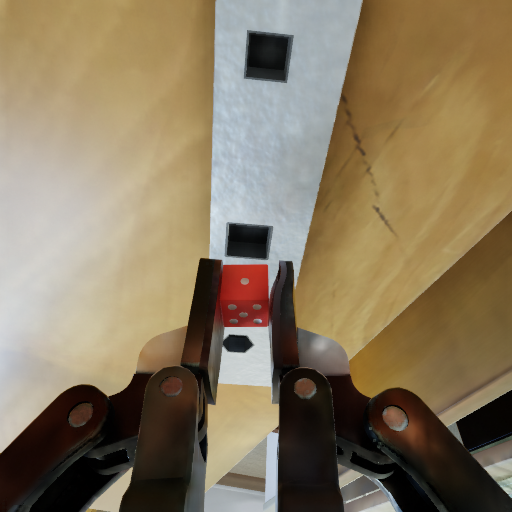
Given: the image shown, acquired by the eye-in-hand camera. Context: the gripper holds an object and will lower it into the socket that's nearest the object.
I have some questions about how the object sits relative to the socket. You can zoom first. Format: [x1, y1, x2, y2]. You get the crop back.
[160, 190, 340, 370]
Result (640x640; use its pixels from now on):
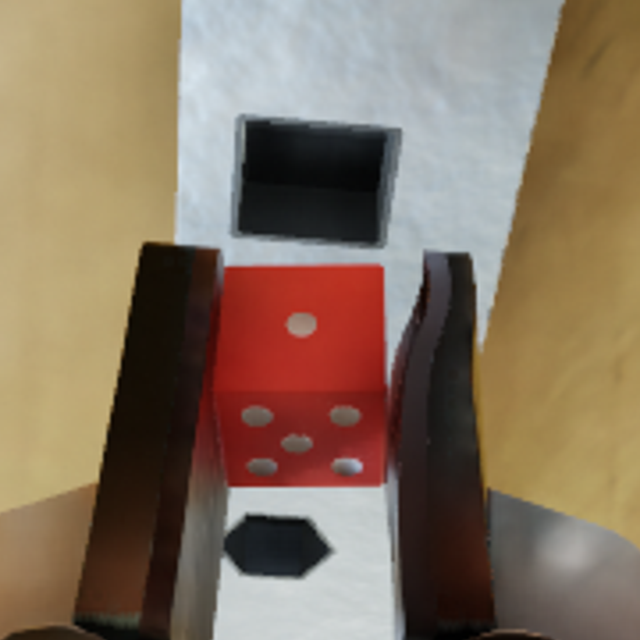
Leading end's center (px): x=306, y=314
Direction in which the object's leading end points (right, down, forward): [0.01, -0.72, 0.69]

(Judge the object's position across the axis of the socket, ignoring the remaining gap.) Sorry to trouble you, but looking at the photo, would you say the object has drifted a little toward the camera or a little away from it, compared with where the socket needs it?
toward

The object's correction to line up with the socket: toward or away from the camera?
Away
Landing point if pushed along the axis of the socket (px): x=313, y=161
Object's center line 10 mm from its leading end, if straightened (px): x=302, y=397
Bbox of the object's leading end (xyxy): [222, 261, 384, 363]

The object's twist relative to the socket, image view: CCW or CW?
CCW
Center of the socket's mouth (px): x=313, y=184
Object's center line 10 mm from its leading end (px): x=303, y=402
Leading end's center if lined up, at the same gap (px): x=306, y=337

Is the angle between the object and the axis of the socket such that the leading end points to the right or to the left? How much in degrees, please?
Left, 1 degree
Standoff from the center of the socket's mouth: 21.9 mm
